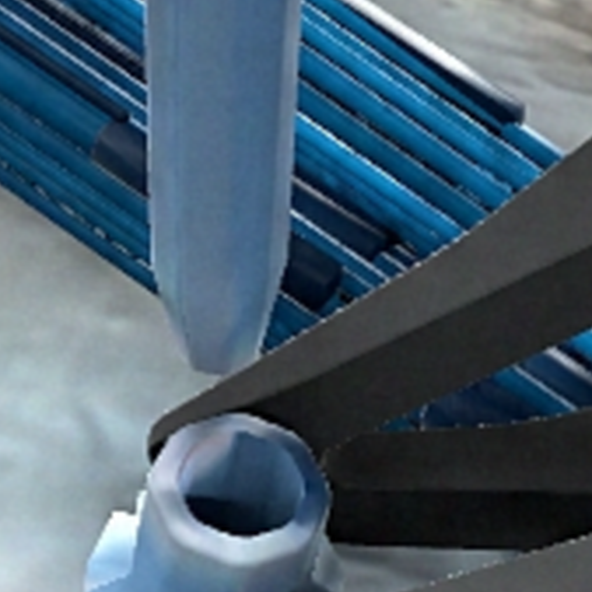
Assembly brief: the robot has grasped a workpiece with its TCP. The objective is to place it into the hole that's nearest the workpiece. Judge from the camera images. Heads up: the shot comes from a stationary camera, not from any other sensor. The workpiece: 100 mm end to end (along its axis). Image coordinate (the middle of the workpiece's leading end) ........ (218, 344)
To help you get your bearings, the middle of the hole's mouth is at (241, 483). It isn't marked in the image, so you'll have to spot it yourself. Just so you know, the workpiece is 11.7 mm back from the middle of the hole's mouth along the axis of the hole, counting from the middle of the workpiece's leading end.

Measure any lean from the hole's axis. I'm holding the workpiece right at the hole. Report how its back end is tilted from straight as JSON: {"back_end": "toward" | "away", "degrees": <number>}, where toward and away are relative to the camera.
{"back_end": "away", "degrees": 5}
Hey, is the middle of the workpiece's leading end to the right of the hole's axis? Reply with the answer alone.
No
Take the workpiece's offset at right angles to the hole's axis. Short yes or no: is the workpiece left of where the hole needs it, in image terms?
Yes
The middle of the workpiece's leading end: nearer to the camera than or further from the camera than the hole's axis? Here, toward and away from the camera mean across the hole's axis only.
Further
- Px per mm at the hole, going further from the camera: 9.9
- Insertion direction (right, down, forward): [-0.16, 0.54, 0.82]
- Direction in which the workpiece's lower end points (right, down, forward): [-0.05, 0.63, 0.77]
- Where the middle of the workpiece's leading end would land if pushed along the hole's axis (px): (200, 432)
